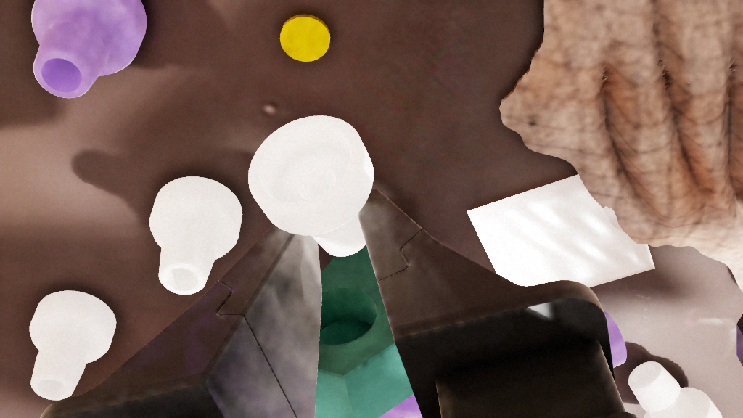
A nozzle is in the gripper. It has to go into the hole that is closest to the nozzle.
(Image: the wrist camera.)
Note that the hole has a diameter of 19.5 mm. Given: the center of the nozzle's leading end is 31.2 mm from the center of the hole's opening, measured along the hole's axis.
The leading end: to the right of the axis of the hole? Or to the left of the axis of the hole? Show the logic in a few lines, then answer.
Leading end at [346, 234], hole at [339, 315]
Gap along the axis ≈ 31.2 mm
Pushed straight in, it lands at [366, 327]
Its miss has a component of 24.3 px to the right
Scale that way ≈ 3.97 px/mm
Offset = 24.3 / 3.97 = 6.1 mm
Answer: right

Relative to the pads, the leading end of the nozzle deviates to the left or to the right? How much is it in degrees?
right, 3°

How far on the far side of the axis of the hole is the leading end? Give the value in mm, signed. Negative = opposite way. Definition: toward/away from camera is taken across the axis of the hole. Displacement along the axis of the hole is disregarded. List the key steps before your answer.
Leading end at [346, 234], hole at [339, 315]
Gap along the axis ≈ 31.2 mm
Pushed straight in, it lands at [366, 327]
Its miss has a component of 18.1 px nearer to the camera
Scale that way ≈ 2.9 px/mm
Offset = 18.1 / 2.9 = 6.2 mm
Answer: -6.2

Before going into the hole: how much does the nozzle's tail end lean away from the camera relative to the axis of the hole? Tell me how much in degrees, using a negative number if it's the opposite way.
-13

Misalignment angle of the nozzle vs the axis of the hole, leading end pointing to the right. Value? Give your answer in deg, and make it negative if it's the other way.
11
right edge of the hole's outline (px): [376, 306]
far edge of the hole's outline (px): [333, 289]
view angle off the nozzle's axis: 37°
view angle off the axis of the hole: 44°
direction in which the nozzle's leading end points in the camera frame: [0.28, 0.54, 0.79]
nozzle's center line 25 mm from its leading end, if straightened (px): [327, 145]
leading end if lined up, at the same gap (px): [316, 223]
